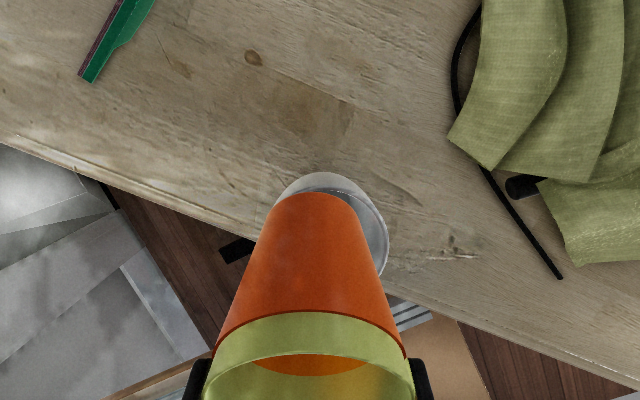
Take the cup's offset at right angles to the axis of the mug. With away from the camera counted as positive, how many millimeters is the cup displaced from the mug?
-23.4 mm
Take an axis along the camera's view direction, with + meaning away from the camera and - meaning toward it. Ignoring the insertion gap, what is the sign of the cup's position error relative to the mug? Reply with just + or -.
-
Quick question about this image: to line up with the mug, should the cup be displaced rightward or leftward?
It should be displaced rightward.
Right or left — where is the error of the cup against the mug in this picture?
Left
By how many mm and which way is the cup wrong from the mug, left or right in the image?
8.0 mm left
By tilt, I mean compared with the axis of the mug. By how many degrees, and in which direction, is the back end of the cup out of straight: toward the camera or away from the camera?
19.0°, away from the camera
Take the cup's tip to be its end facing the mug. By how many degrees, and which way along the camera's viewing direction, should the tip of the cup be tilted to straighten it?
19.0° away from the camera
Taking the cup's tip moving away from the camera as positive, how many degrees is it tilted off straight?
-19.0°
